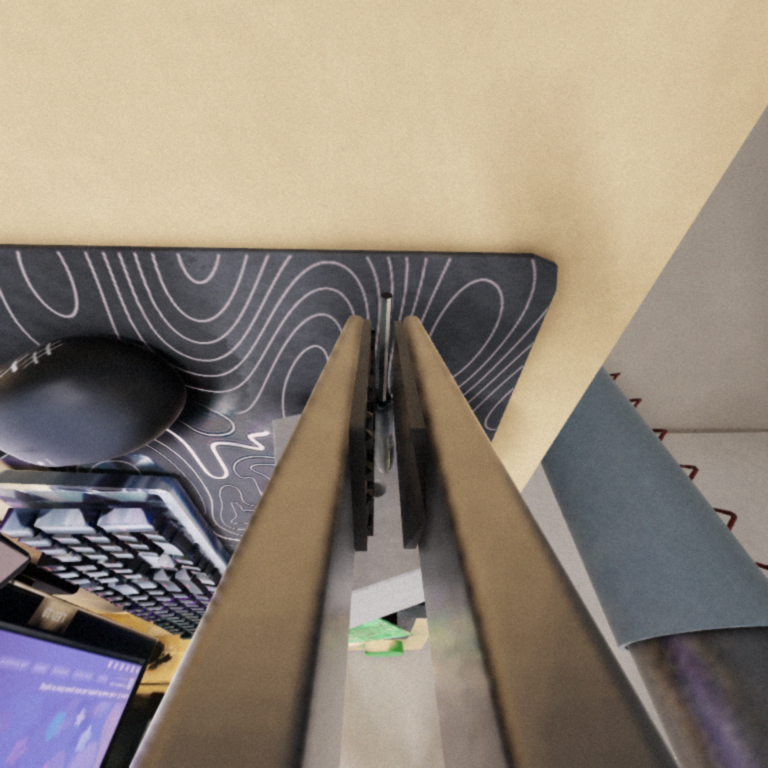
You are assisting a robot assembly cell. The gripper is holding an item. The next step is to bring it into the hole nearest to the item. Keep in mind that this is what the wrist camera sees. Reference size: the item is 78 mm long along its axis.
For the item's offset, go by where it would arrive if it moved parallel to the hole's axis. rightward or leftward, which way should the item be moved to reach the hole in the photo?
leftward
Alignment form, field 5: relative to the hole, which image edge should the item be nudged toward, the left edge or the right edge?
Left edge
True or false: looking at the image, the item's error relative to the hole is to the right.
True
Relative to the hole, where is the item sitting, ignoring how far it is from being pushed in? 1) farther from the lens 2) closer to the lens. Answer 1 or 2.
1
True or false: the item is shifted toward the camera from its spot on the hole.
False
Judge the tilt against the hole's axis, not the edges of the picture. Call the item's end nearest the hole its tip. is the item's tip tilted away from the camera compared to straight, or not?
yes
